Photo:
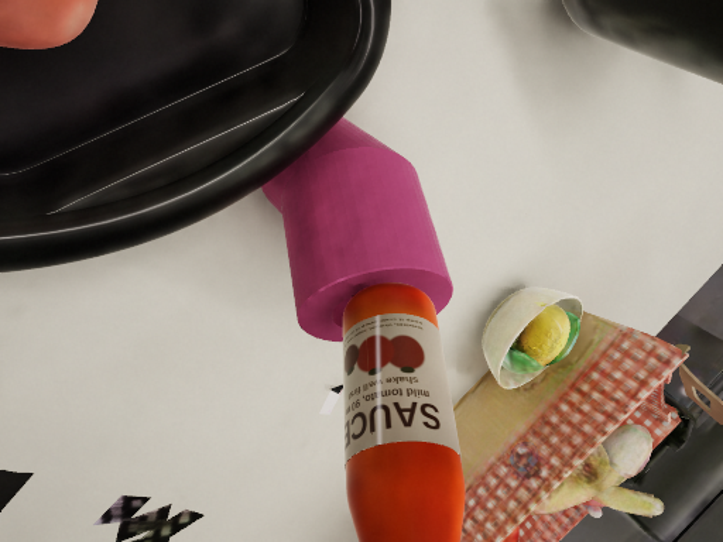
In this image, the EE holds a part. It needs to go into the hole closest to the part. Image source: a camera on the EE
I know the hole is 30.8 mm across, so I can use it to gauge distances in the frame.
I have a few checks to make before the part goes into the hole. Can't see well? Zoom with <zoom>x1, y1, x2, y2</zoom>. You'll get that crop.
<zoom>210, 150, 600, 540</zoom>
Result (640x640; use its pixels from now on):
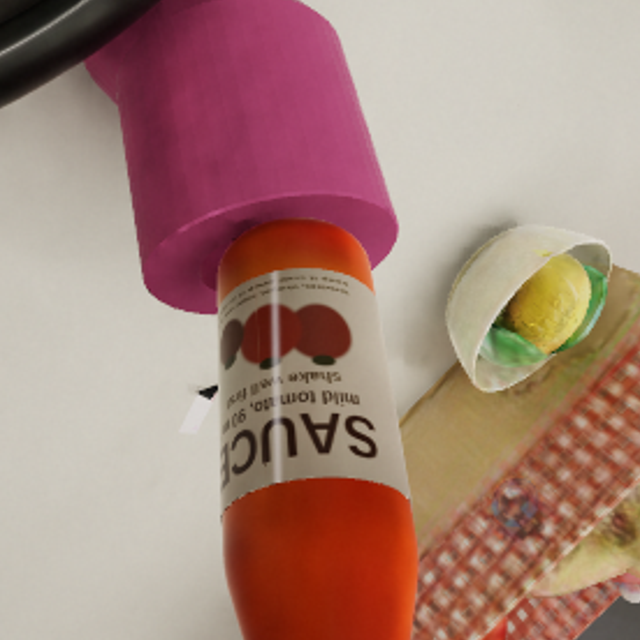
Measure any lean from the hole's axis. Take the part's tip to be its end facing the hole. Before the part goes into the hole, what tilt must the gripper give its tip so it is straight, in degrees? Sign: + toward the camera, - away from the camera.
+13°
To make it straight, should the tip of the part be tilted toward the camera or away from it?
The tip should be tilted 13° toward the camera.
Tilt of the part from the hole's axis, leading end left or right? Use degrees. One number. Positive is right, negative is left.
+7
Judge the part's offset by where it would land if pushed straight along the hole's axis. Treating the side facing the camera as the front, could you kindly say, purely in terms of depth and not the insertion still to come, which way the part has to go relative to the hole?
Toward the back
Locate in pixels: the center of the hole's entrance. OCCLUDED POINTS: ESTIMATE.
(272, 261)
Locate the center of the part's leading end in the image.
(291, 253)
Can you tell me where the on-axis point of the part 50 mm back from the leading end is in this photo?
(315, 507)
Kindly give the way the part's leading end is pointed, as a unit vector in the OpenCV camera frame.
[-0.04, -0.74, 0.67]
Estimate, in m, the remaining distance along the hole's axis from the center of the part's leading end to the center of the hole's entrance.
0.0038 m
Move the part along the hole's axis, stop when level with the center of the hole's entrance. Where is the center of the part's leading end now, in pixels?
(287, 235)
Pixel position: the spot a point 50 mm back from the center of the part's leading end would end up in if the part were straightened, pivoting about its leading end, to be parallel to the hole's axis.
(356, 521)
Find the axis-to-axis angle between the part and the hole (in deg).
15°
